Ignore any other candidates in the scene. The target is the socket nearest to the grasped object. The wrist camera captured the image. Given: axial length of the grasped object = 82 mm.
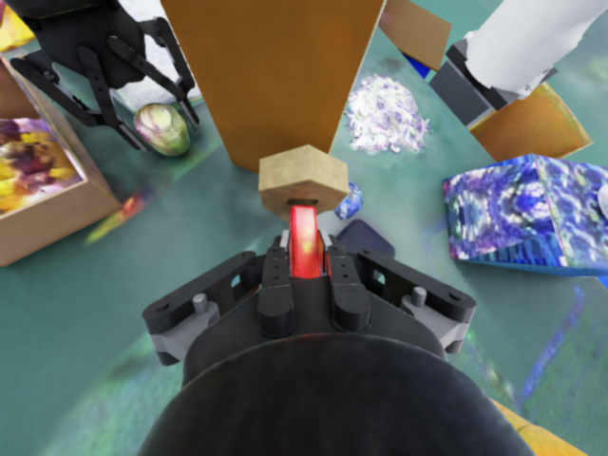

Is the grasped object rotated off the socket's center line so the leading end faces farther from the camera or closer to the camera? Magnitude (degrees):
Farther, 1 degree
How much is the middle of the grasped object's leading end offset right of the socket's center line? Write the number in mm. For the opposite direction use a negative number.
0
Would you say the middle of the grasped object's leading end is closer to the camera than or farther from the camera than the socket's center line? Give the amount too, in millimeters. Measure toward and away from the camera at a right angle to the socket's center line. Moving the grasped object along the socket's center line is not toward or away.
Can't tell exactly from this view: somewhere between 1 mm farther and 13 mm farther. A closer look or another angle would help.
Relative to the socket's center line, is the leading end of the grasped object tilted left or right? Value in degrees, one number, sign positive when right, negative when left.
-1
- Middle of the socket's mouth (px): [302, 202]
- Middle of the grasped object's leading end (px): [302, 206]
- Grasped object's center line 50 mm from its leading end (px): [305, 259]
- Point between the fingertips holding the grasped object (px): [304, 242]
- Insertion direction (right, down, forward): [-0.03, -0.97, 0.23]
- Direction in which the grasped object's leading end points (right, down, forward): [-0.04, -0.97, 0.25]
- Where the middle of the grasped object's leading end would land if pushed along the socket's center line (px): [302, 204]
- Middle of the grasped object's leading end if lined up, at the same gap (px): [302, 204]
